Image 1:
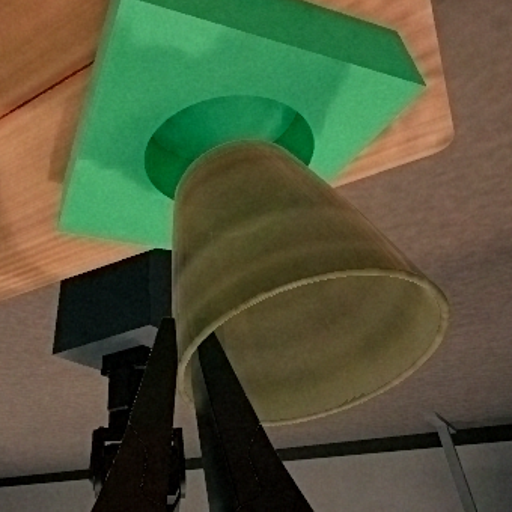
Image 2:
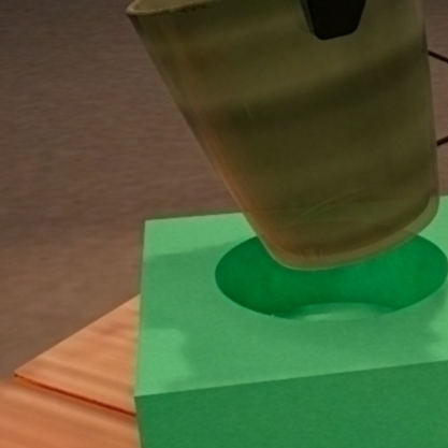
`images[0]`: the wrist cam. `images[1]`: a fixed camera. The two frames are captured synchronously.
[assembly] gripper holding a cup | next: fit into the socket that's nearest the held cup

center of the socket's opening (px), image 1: [227, 160]
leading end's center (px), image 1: [235, 191]
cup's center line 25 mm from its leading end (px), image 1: [253, 230]
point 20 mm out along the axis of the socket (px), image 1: [232, 198]
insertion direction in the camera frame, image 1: [0.00, -0.82, 0.58]
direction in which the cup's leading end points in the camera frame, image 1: [-0.13, -0.65, 0.75]
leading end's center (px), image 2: [356, 229]
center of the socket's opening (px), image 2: [332, 266]
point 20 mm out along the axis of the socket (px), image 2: [330, 204]
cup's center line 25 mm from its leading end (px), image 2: [331, 155]
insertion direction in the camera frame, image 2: [0.00, 0.91, 0.42]
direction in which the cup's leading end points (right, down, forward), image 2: [0.27, 0.87, 0.41]
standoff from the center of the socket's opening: 8.1 mm
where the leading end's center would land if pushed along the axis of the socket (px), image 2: [356, 253]
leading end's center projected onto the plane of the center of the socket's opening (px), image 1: [233, 176]
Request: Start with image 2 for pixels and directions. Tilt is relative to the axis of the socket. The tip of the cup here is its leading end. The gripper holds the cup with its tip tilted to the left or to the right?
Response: The tip is tilted to the right.
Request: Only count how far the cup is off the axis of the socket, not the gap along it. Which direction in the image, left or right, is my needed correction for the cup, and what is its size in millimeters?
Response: Left, 7.4 mm
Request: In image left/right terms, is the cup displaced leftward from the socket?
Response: No
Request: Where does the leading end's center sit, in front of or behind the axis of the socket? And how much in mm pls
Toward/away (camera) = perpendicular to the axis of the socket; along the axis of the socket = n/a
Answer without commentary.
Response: 8.2 mm behind
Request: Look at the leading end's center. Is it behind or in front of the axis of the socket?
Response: behind
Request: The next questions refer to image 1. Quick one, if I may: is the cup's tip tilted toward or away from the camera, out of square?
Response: Away
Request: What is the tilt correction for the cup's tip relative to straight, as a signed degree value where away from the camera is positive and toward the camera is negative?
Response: -12°
